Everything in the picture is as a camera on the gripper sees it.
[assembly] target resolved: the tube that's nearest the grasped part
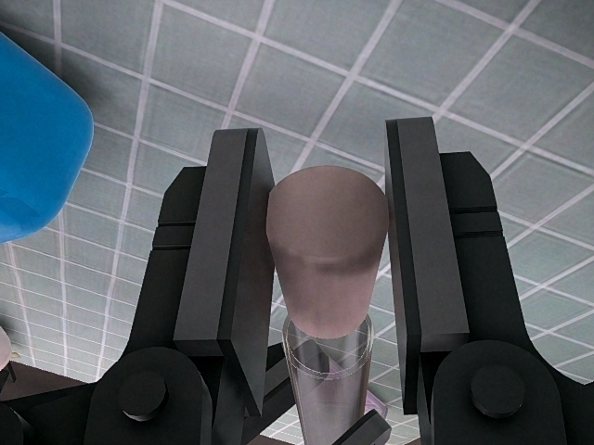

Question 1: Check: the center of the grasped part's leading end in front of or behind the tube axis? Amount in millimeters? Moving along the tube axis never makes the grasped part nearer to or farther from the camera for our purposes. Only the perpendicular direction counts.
0 mm
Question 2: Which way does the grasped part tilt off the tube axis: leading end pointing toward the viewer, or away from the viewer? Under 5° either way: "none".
Toward
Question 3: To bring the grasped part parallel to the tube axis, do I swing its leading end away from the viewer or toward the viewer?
Away
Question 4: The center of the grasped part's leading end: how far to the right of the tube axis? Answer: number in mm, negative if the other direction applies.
0
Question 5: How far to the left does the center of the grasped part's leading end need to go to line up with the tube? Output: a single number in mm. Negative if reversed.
0
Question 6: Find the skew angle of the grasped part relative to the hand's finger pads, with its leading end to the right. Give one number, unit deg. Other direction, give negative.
-3.9
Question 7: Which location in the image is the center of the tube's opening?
(327, 332)
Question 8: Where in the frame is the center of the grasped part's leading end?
(327, 303)
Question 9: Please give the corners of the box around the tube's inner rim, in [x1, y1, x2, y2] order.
[286, 295, 368, 372]
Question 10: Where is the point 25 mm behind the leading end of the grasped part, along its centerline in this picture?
(326, 219)
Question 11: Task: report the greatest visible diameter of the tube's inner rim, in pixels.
82 px
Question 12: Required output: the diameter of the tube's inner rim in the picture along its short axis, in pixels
76 px
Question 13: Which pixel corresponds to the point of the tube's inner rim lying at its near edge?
(329, 372)
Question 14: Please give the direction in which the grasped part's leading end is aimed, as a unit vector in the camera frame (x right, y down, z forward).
[0.05, 0.63, 0.78]
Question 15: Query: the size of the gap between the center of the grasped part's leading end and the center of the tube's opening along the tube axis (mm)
14 mm
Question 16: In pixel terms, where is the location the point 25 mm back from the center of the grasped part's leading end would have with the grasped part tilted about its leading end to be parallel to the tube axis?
(324, 236)
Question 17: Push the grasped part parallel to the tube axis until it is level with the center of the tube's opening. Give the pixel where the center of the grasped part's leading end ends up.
(328, 331)
